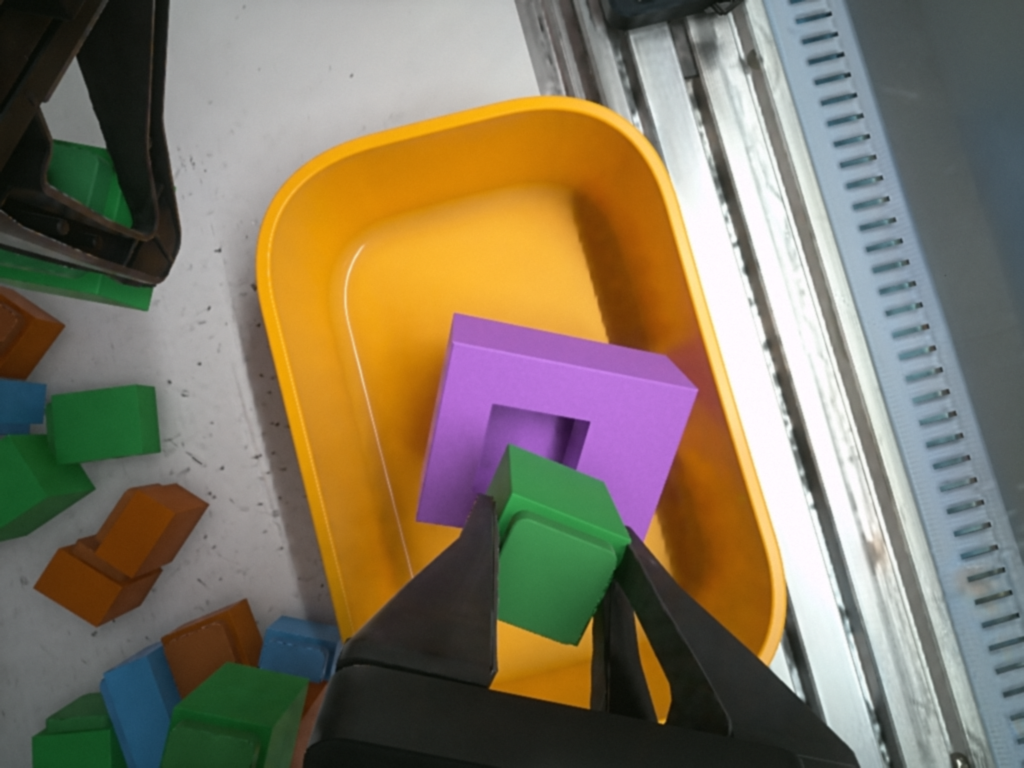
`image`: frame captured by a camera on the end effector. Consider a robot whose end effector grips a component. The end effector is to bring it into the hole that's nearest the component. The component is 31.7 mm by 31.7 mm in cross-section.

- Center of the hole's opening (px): [530, 457]
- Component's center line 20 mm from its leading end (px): [540, 538]

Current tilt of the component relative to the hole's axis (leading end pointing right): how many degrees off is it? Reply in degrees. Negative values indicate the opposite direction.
1
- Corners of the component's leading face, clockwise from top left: [508, 442], [604, 481], [561, 570], [467, 534]

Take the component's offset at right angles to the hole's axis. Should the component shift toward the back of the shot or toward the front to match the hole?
Toward the front

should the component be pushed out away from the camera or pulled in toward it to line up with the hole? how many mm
pulled in toward the camera, 2.8 mm
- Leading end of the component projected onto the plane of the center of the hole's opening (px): [527, 465]
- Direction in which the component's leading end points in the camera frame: [-0.03, -0.22, 0.98]
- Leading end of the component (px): [535, 508]

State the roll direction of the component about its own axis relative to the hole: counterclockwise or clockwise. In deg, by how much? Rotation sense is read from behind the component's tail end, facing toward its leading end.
11° clockwise

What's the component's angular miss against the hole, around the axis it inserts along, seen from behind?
11 degrees clockwise
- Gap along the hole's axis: 26.8 mm

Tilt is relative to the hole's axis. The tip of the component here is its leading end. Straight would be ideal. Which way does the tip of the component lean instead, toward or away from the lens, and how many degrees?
Away from the lens, 9°

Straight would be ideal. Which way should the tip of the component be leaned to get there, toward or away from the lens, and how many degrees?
Toward the lens, 9°
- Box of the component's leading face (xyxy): [467, 442, 604, 570]

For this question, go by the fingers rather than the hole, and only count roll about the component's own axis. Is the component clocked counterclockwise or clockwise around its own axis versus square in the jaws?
Clockwise
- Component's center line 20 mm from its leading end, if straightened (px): [543, 548]
